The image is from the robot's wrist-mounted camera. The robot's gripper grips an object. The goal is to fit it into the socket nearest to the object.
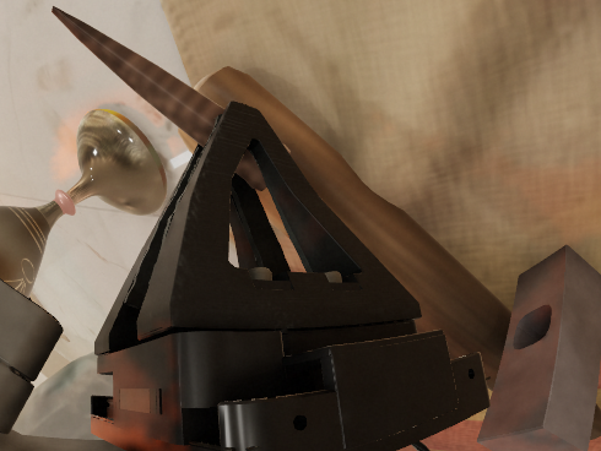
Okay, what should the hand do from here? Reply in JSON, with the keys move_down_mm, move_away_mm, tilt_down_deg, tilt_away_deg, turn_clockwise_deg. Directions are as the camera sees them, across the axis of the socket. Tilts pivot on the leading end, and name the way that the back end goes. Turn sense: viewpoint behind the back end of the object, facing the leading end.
{"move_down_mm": -10.7, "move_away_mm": 0.3, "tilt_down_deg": -2, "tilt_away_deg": 15, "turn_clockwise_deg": 0}
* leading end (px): [275, 171]
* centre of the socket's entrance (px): [532, 327]
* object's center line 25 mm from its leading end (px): [216, 129]
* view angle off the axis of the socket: 54 degrees
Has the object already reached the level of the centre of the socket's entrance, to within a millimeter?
no
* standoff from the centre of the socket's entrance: 118.8 mm
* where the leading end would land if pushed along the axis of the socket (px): [515, 350]
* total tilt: 15 degrees
